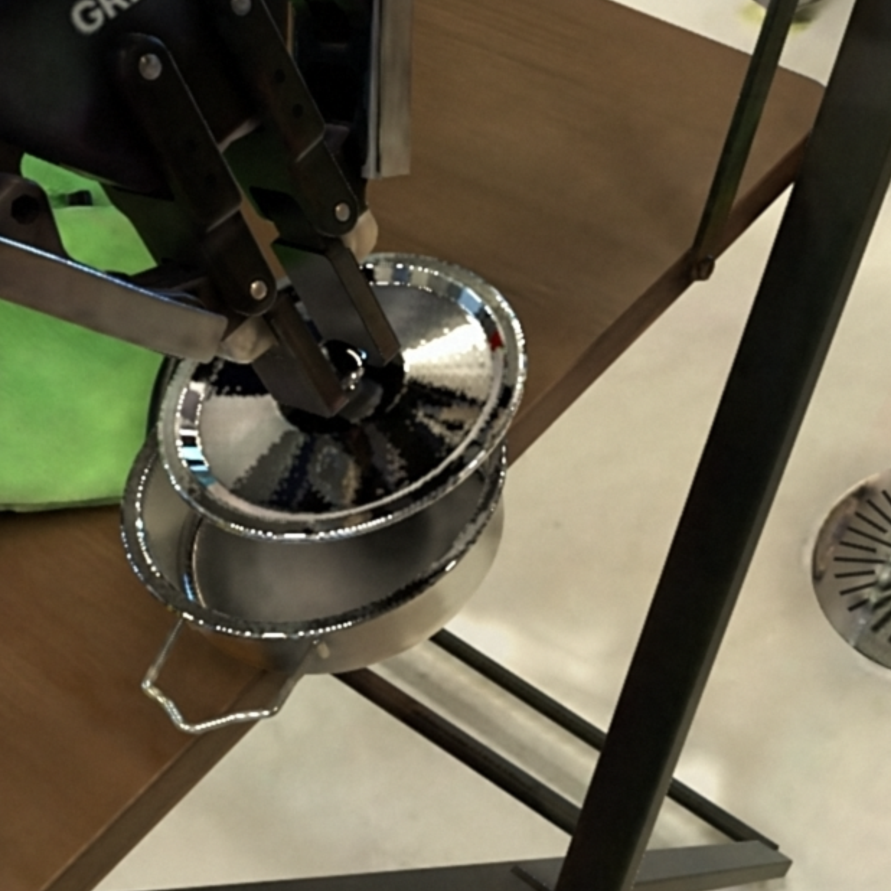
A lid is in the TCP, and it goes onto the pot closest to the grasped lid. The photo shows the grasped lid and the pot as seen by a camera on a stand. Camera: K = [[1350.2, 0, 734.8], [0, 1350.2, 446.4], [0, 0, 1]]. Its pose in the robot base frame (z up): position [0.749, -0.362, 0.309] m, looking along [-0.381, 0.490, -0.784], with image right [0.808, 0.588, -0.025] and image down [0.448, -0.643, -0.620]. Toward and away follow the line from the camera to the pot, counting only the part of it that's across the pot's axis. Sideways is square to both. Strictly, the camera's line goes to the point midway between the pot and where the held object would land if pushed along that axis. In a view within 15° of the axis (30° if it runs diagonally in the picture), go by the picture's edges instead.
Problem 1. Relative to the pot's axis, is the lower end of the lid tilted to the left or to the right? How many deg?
4° right

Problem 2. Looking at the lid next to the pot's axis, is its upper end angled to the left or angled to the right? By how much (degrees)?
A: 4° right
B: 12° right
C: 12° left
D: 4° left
D

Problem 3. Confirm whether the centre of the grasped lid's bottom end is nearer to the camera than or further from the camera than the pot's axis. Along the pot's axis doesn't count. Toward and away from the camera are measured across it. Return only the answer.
Further

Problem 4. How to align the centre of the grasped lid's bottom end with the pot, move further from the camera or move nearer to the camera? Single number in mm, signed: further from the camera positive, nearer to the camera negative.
-17.7

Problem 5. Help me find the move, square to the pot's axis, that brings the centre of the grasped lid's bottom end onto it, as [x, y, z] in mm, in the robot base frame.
[9.0, -21.2, 0.0]

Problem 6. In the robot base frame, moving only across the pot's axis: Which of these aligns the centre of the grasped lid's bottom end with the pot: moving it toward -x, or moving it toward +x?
+x

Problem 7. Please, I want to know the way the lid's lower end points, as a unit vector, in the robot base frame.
[0.05, 0.06, -1.00]
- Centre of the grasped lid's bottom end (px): (346, 392)
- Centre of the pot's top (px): (315, 471)
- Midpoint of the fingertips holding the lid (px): (341, 374)
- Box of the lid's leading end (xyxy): [190, 278, 501, 523]
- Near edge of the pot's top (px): (373, 617)
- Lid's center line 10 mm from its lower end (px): (333, 367)
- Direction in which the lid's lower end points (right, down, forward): [0.10, 0.60, 0.79]
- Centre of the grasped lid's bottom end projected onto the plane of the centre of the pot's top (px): (351, 404)
